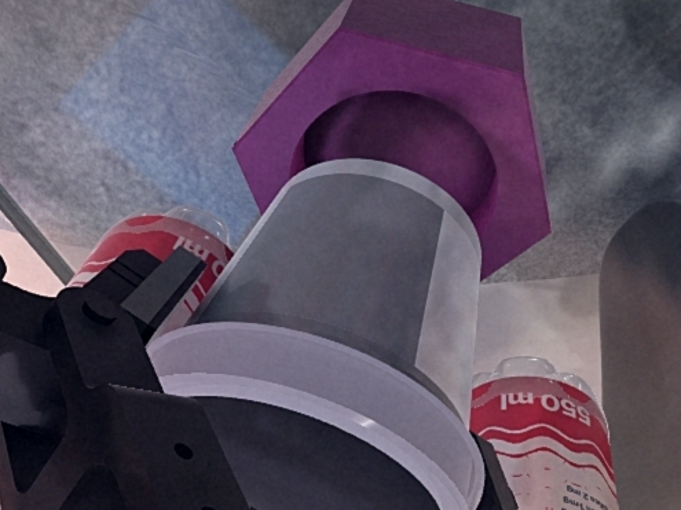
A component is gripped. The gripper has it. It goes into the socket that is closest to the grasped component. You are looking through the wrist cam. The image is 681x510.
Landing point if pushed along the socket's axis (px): (393, 161)
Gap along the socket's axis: 41.7 mm
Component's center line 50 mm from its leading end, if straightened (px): (340, 388)

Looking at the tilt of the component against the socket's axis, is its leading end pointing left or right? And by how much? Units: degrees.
Right, 5 deg

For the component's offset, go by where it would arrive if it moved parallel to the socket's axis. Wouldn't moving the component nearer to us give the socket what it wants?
No

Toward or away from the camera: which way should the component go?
Away from the camera
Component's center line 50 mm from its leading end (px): (313, 410)

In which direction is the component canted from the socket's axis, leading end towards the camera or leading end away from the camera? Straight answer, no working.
Towards
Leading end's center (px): (374, 242)
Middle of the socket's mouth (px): (391, 191)
